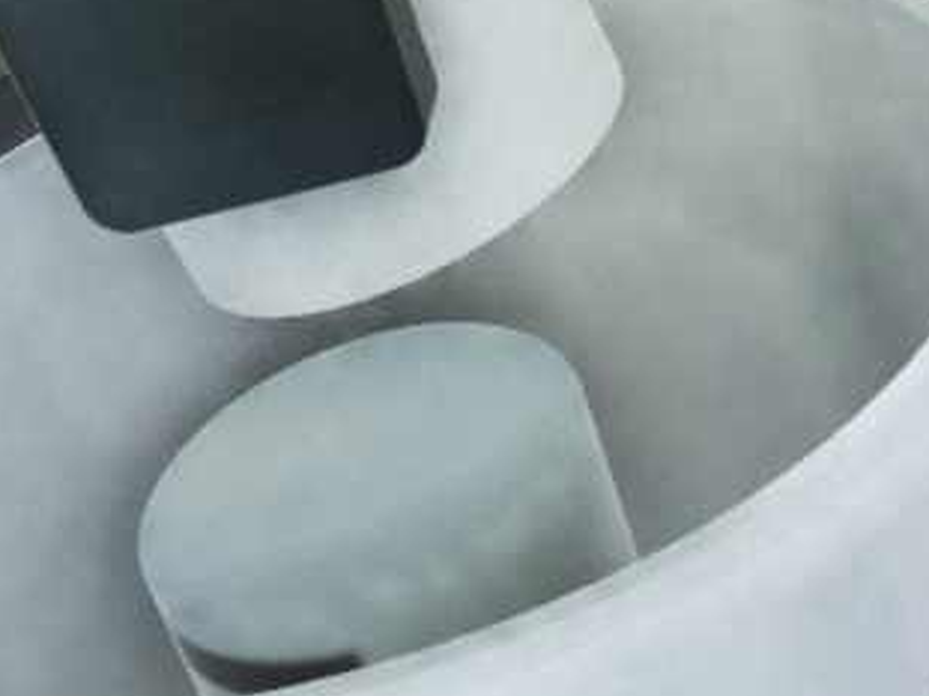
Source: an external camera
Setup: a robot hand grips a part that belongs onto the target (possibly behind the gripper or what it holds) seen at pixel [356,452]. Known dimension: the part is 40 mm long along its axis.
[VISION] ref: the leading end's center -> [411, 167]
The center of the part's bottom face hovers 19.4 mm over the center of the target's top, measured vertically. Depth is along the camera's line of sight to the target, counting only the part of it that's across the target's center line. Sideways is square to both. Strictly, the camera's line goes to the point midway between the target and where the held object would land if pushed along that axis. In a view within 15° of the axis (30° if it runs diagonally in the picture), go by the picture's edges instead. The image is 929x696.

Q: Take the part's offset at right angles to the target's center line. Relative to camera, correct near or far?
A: Near
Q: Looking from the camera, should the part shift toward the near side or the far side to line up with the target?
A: Near side
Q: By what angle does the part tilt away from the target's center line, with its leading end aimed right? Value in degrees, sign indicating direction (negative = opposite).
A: +8
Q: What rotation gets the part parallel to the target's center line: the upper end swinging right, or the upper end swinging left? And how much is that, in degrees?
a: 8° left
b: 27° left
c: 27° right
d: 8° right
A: d
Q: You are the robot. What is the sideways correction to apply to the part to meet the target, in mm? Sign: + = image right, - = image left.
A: -10.9 mm
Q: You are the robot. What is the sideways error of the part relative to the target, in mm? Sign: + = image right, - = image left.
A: +10.9 mm
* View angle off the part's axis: 67°
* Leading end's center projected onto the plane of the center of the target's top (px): [485, 377]
